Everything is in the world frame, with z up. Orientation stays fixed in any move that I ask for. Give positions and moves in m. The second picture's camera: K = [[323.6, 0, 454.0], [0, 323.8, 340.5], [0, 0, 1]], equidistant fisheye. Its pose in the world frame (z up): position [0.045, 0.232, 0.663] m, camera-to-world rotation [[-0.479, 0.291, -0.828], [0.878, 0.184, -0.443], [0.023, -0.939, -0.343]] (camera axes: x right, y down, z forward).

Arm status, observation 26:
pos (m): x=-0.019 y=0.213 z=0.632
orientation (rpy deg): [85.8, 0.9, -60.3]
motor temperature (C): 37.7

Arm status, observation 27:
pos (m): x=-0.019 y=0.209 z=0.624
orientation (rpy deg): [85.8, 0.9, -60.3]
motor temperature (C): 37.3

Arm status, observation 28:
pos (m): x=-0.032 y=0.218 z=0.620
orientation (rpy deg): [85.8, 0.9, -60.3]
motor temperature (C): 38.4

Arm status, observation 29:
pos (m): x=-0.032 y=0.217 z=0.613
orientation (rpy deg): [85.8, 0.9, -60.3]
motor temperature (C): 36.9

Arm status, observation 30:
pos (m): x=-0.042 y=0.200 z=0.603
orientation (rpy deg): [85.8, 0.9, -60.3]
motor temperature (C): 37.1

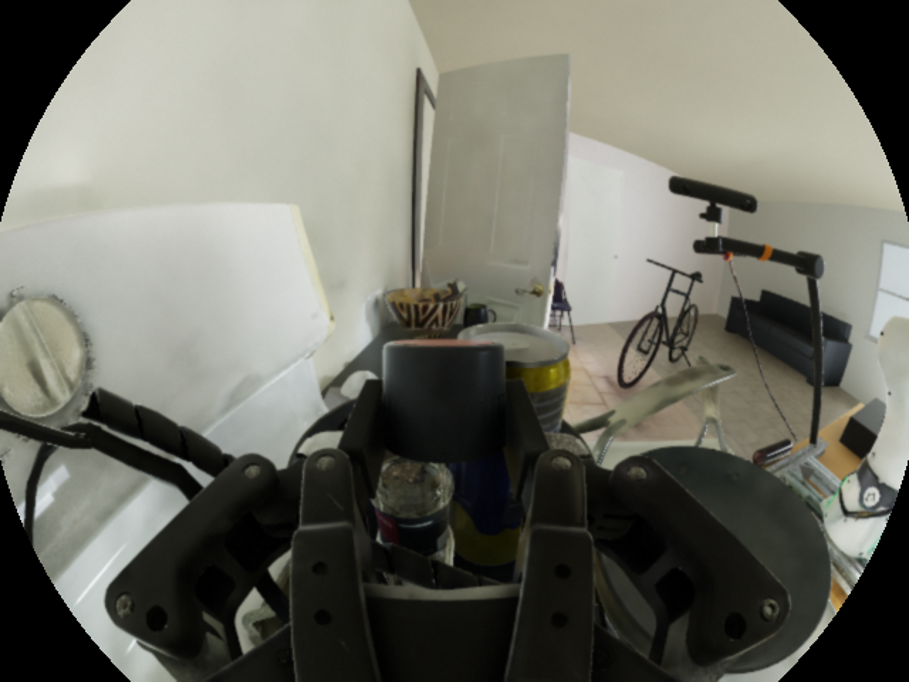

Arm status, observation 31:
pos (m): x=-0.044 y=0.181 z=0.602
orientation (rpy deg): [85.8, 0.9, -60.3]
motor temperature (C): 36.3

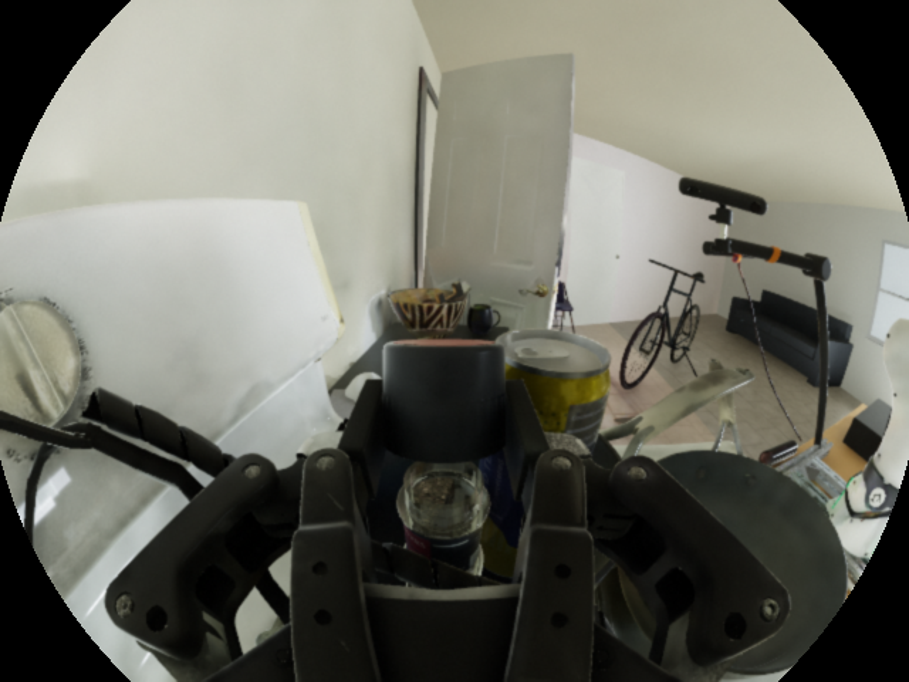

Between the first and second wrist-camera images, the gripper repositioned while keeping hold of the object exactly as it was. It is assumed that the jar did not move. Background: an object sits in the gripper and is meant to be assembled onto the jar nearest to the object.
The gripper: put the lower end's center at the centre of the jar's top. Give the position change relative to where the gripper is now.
x=-0.005 y=-0.003 z=-0.026

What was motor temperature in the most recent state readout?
36.3 C
